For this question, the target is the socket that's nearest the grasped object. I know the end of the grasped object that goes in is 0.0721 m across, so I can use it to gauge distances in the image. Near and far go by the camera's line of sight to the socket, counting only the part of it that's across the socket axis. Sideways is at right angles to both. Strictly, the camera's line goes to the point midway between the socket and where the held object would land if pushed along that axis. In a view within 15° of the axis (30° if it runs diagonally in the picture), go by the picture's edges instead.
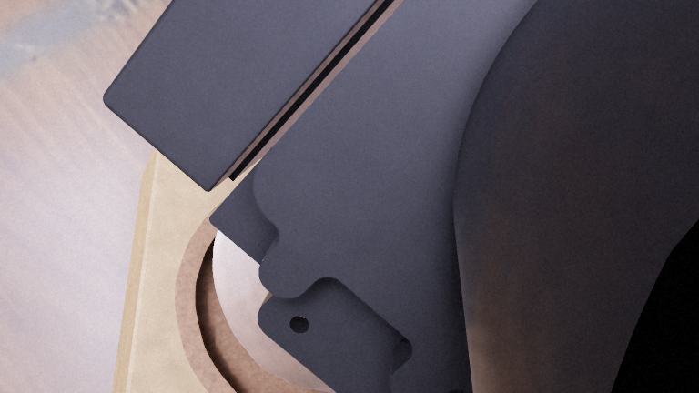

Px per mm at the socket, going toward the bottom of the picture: 3.0
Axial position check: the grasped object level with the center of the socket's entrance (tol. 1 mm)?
No
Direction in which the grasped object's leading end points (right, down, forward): [-0.52, 0.41, 0.75]
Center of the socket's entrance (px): [305, 301]
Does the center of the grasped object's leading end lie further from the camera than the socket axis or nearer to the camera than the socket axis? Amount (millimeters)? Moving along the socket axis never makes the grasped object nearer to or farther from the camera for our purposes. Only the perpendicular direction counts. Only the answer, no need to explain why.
0.3 mm nearer
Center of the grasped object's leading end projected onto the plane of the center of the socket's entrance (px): [297, 289]
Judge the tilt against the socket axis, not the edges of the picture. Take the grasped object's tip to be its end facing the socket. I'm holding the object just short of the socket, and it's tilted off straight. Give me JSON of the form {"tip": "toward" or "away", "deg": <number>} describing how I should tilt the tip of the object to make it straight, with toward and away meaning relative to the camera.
{"tip": "away", "deg": 6}
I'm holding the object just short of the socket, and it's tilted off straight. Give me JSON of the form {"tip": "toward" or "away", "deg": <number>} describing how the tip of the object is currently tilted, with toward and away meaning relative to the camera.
{"tip": "toward", "deg": 6}
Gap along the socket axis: 18.8 mm
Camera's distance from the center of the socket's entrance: 20.2 cm
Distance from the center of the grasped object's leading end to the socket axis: 4.8 mm
